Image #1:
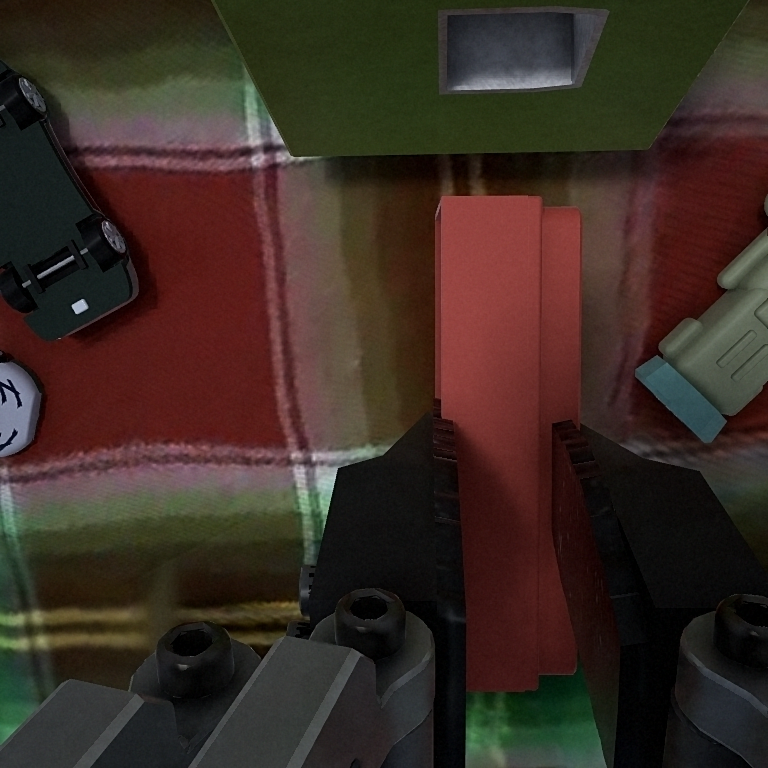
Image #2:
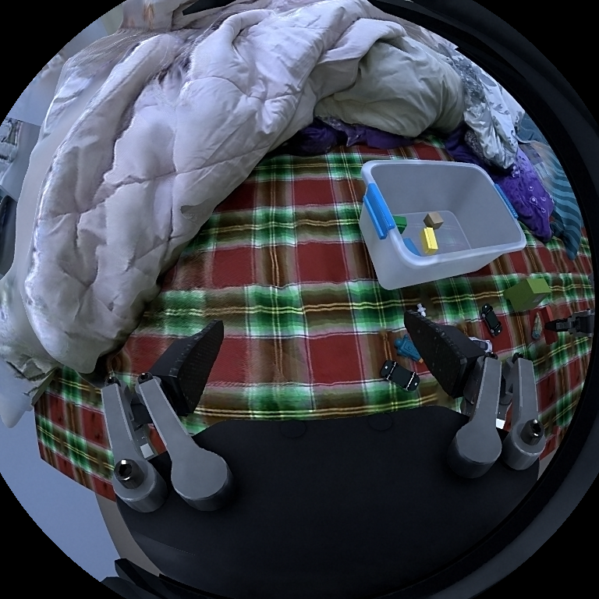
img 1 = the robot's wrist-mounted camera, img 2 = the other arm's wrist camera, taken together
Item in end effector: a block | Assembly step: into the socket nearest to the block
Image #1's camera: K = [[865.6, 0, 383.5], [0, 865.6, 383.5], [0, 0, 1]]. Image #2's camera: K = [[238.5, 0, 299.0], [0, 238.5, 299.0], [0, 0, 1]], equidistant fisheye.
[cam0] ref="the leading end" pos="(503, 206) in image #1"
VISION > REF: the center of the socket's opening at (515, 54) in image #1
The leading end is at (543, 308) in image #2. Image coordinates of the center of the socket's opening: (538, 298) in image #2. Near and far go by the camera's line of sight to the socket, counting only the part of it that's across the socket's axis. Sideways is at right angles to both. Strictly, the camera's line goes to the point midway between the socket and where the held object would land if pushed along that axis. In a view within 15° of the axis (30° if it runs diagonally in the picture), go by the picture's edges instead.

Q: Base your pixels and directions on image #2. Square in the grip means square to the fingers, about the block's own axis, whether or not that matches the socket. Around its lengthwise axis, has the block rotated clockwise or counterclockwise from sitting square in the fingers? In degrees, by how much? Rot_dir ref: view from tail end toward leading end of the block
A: clockwise, 2°

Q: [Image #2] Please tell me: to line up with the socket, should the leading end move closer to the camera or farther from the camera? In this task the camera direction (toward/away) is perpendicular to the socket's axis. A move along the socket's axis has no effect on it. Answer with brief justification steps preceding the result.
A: Image #2: leading end at (543, 308), socket at (538, 298)
Image #1: leading end at (503, 206), socket at (515, 54)
Let g be the gap along the axis, d the offset away from image #2's camera, and s the offset downward in image #2
s ≈ -0.2 mm
In image #2 it looks 21.5 mm out along the axis: 0.96 g + 0.28 d = 21.5
In image #1 it looks -2.0 mm across the axis (right is positive): 0.82 d - 0.58 s = -2.0
Solving: g = 23.1 mm, d = -2.6 mm
Final answer: farther

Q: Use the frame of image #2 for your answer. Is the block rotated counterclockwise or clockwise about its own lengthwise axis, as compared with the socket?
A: clockwise

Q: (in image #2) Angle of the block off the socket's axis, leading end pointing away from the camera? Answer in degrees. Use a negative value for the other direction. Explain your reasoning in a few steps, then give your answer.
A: If it were straight, the block would be seen about 76° from end-on
It's seen about 81° from end-on
Its tail end leans 81 - 76 = 5° farther from the camera, so its leading end points closer to the camera
Final answer: -5

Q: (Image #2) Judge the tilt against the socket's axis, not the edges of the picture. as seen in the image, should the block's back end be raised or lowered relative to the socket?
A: it should be raised.

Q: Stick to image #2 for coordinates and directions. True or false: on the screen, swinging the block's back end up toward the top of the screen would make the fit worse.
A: False
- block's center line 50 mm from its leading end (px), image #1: (500, 549)
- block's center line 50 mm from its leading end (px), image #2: (551, 334)
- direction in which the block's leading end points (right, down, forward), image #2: [-0.03, -0.91, 0.41]
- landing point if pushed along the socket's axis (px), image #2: (538, 297)
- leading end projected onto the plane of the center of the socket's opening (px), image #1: (501, 50)

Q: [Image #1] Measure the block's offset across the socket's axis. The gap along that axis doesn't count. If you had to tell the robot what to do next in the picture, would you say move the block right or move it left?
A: I'd say move it right.

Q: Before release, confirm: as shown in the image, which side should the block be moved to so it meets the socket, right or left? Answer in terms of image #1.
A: Right

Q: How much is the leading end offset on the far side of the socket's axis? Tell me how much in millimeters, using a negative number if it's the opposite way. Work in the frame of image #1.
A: -1.6

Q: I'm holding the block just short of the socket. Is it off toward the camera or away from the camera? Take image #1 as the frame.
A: It's off toward the camera.
